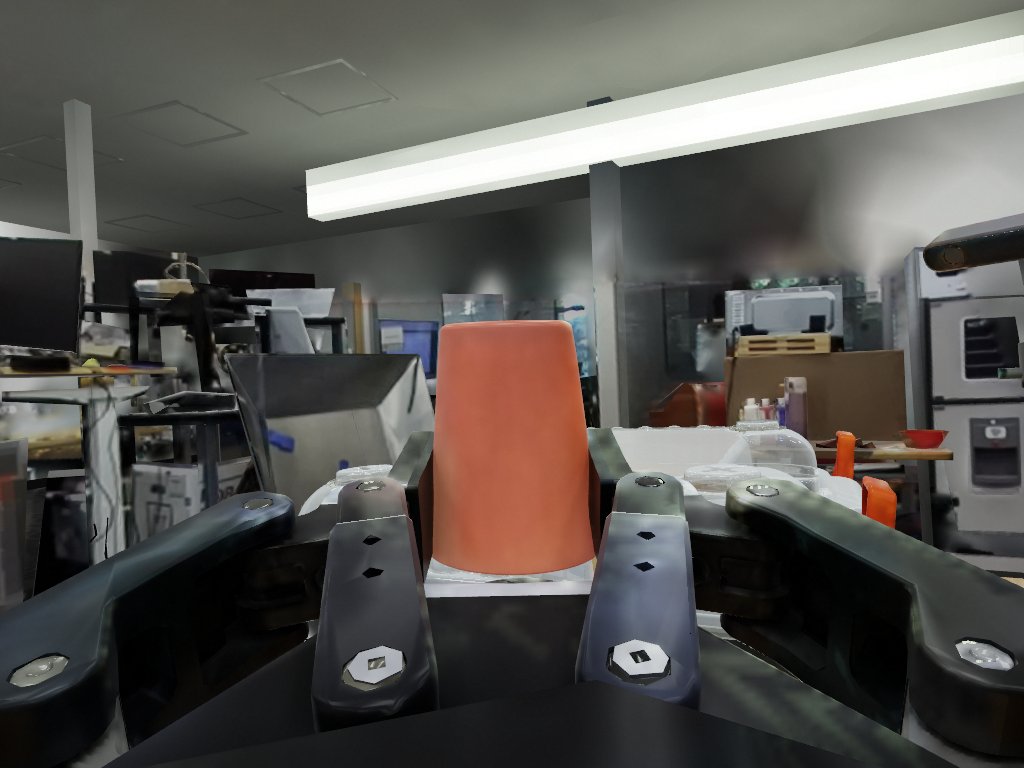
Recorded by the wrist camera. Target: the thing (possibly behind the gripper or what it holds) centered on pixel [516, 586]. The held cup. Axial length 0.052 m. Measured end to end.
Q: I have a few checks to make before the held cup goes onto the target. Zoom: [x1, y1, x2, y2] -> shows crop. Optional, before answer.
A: [250, 270, 690, 710]
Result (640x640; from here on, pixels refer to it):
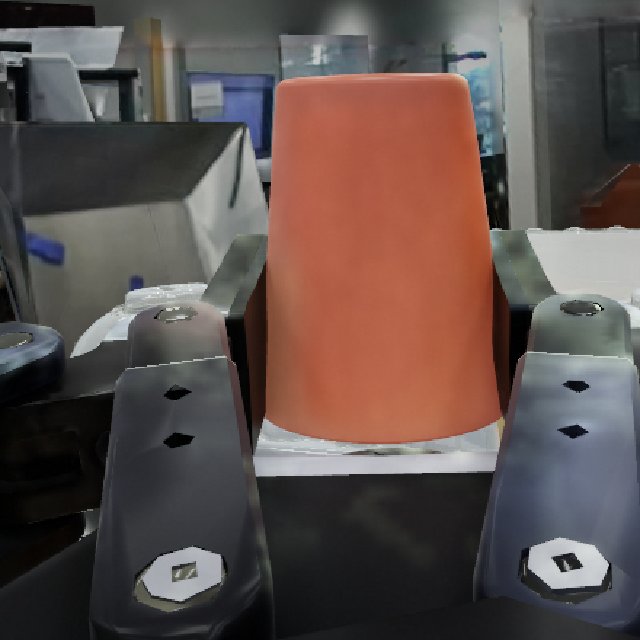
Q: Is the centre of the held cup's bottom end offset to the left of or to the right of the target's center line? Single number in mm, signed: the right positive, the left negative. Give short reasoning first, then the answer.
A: Leading end at x=384, y=402, target at x=388, y=460
Gap along the axis ≈ 10.2 mm
Pushed straight on, it lands at x=387, y=465
Its miss has a component of 0.9 px to the left
Scale that way ≈ 6.16 px/mm
Offset = 0.9 / 6.16 = 0.1 mm
Final answer: -0.1
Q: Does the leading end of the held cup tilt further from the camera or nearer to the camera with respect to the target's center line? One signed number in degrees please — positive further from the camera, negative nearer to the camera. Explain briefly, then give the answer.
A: If it were straight, the held cup would be seen about 75° from end-on
It's seen about 72° from end-on
Its top leans 75 - 72 = 3° nearer to the camera, so its leading end points further from the camera
Final answer: 3
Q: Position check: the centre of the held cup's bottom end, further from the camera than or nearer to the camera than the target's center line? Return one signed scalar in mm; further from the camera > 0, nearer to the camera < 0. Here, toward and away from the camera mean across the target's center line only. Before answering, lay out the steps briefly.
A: Leading end at x=384, y=402, target at x=388, y=460
Gap along the axis ≈ 10.2 mm
Pushed straight on, it lands at x=387, y=465
Its miss has a component of 4.8 px nearer to the camera
Scale that way ≈ 2.02 px/mm
Offset = 4.8 / 2.02 = 2.4 mm
Final answer: -2.4
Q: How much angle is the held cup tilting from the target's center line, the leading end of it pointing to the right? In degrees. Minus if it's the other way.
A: 0
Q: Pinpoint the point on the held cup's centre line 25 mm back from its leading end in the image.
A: x=378, y=248
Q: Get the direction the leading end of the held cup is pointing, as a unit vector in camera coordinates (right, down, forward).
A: [0.04, 1.00, 0.07]
